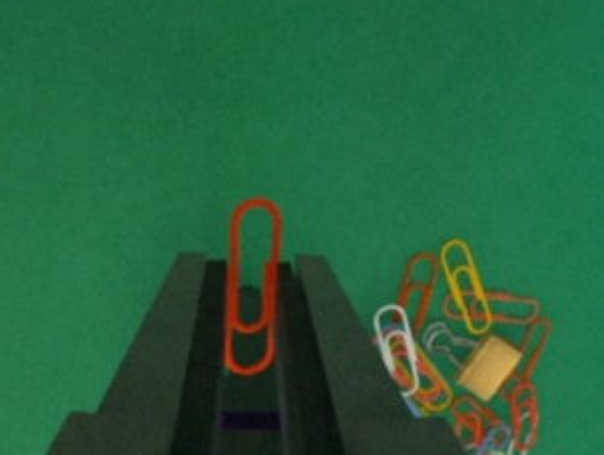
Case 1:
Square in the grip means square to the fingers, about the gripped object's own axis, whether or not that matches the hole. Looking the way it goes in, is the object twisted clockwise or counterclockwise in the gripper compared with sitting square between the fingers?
It's twisted counterclockwise in the gripper.
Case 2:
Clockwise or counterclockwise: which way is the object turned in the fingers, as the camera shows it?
counterclockwise
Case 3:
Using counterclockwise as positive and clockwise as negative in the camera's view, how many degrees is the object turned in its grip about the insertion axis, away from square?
+15°
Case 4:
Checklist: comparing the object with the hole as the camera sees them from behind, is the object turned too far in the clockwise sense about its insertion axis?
No
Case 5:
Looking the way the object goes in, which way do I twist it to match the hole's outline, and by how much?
Clockwise, 13°
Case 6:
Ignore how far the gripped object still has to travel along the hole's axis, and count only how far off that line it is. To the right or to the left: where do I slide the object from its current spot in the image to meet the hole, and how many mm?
To the right, 1.6 mm
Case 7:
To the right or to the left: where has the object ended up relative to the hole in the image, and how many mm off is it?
To the left, 1.6 mm
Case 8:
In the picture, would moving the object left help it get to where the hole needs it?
No
